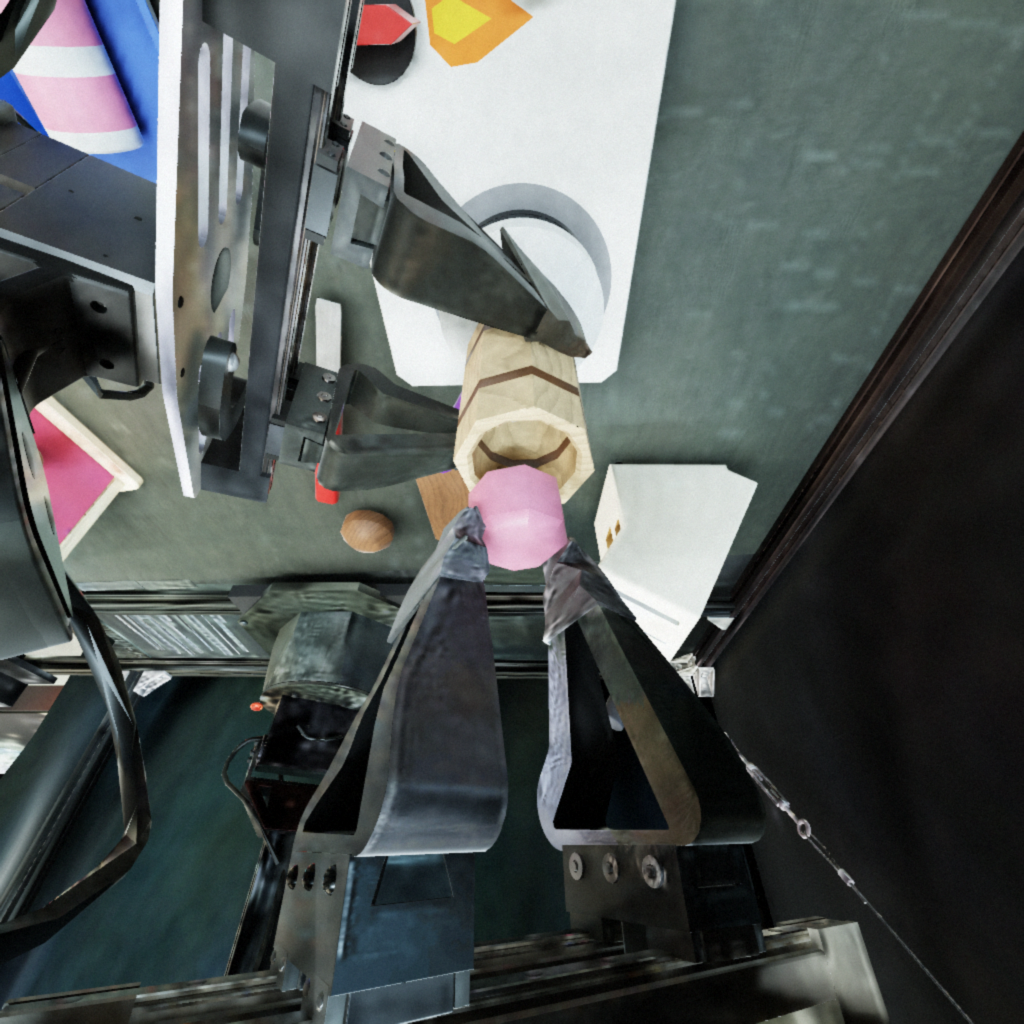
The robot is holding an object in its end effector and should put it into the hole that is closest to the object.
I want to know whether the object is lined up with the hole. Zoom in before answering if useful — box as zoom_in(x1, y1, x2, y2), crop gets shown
zoom_in(410, 340, 610, 540)
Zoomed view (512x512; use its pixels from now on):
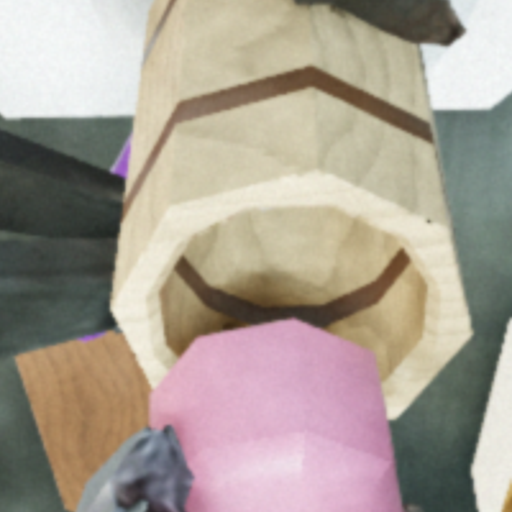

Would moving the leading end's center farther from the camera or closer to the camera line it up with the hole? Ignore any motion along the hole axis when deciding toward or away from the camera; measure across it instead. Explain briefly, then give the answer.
Leading end at [268, 374], hole at [295, 321]
Gap along the axis ≈ 5.9 mm
Pushed straight in, it lands at [268, 341]
Its miss has a component of 20.2 px farther from the camera
Scale that way ≈ 5.85 px/mm
Offset = 20.2 / 5.85 = 3.5 mm
=> closer

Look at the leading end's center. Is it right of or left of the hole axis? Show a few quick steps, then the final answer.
Leading end at [268, 374], hole at [295, 321]
Gap along the axis ≈ 5.9 mm
Pushed straight in, it lands at [268, 341]
Its miss has a component of 26.7 px left
Scale that way ≈ 7.97 px/mm
Offset = 26.7 / 7.97 = 3.4 mm
=> left

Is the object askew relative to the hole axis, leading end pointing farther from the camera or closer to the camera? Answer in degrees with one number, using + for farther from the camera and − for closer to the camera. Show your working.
If it were straight, the object would be seen about 45° from end-on
It's seen about 49° from end-on
Its tail end leans 49 - 45 = 4° farther from the camera, so its leading end points closer to the camera
=> -4

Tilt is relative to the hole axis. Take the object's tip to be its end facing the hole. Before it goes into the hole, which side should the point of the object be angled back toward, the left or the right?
It should be angled back toward the right.

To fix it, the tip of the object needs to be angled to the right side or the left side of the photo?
It needs to be angled to the right side.
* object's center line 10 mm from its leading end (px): [273, 438]
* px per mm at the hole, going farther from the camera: 6.0
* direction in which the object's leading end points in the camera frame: [-0.06, -0.79, 0.62]
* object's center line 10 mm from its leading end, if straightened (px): [268, 435]
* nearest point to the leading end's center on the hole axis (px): [295, 354]
